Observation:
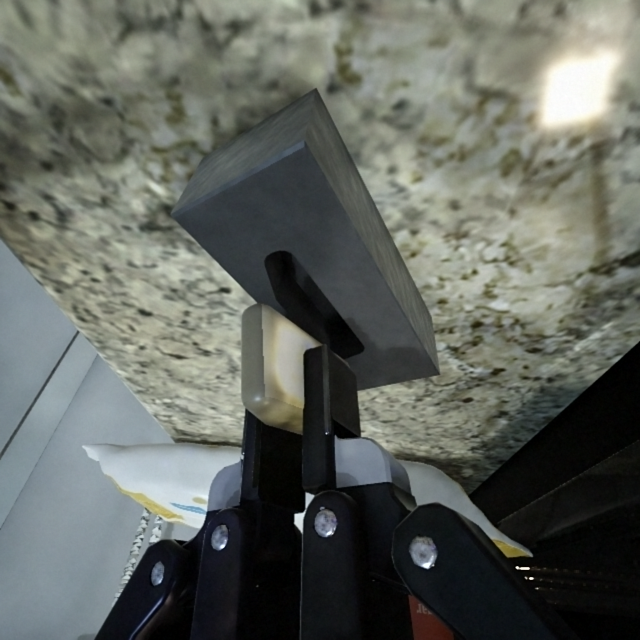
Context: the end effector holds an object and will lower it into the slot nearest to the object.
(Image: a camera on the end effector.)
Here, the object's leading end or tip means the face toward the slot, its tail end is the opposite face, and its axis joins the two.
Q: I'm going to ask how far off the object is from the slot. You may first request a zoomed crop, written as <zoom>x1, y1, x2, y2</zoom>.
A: <zoom>170, 190, 440, 460</zoom>
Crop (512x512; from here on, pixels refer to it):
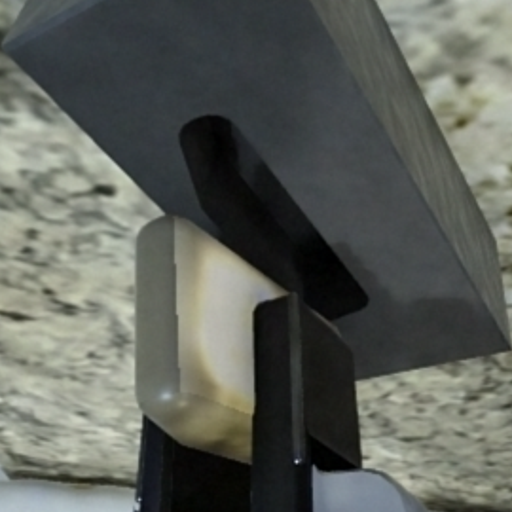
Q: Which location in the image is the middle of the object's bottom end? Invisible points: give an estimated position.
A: [240, 288]
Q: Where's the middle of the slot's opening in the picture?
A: [271, 236]
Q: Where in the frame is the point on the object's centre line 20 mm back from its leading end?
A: [250, 404]
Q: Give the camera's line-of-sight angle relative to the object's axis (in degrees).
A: 63 degrees
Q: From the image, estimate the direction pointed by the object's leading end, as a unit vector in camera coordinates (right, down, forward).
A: [-0.11, -0.85, 0.51]
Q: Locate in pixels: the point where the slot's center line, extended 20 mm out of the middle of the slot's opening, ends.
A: [260, 332]
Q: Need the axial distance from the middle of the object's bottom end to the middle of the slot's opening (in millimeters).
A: 12 mm
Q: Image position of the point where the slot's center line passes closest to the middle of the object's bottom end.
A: [265, 289]
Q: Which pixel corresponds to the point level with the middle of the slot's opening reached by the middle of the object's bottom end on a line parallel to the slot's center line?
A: [247, 235]
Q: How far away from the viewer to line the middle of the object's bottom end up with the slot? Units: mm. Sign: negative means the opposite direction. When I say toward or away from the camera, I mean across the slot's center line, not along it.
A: -1
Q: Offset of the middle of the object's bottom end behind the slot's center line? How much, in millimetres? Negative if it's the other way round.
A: 1
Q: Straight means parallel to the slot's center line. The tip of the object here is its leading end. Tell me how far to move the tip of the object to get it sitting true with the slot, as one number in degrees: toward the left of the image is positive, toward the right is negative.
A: -12°
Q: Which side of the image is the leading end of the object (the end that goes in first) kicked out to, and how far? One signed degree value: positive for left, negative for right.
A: 12°
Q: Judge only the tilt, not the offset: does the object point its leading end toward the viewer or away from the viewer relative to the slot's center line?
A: Toward
